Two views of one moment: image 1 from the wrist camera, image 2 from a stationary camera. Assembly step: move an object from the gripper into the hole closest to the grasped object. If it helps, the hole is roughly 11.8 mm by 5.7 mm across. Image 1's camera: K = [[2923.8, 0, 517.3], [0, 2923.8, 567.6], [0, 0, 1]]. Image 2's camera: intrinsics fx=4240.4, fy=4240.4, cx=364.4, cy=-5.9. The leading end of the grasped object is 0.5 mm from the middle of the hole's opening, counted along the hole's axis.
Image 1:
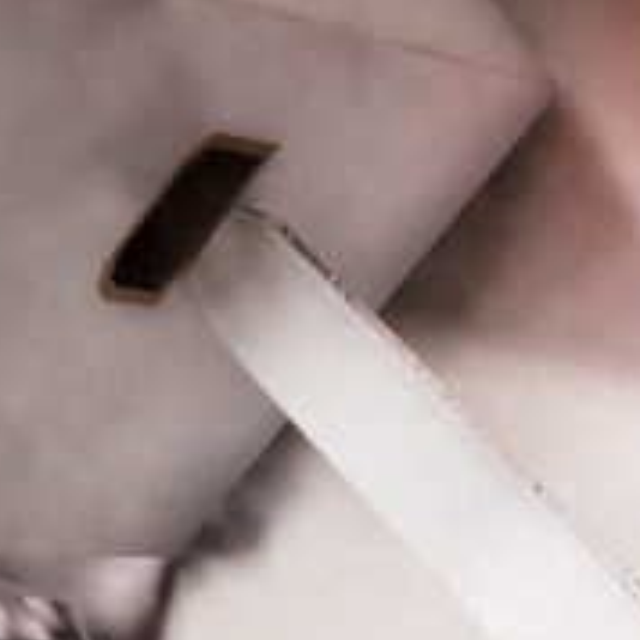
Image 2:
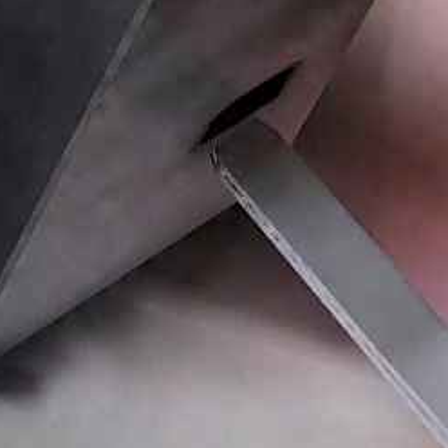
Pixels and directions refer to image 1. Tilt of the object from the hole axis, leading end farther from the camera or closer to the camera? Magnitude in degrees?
closer, 5°
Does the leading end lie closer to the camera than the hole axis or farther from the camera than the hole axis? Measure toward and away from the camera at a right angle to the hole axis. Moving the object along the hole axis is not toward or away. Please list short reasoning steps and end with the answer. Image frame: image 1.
Image 1: leading end at (214, 244), hole at (179, 220)
Image 2: leading end at (232, 134), hole at (247, 104)
Let g be the gap along the axis, d the offset away from image 1's camera, and s the offset to the right in image 1
s ≈ 1.0 mm
In image 1 it looks 2.5 mm out along the axis: 0.83 g + 0.55 d = 2.5
In image 2 it looks -3.1 mm across the axis (right is positive): -0.94 d + 0.34 s = -3.1
Solving: g = 0.6 mm, d = 3.7 mm
Answer: farther
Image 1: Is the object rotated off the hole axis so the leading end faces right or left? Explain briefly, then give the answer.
Leading end at (214, 244)
30 mm back along its center line: (524, 570)
If it were straight, that would be at (463, 597)
The difference has a component of 66.3 px right
At about 16.78 px/mm, that's 66.3 / 16.78 = 4.0 mm
Its tail end leans asin(4.0 / 30) = 8° that way, so its leading end points left
Answer: left
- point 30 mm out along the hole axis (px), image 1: (430, 578)
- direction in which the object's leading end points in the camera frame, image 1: [-0.65, -0.69, 0.31]
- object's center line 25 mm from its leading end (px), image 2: (405, 328)
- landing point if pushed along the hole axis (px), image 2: (228, 130)
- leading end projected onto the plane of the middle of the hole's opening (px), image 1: (210, 238)
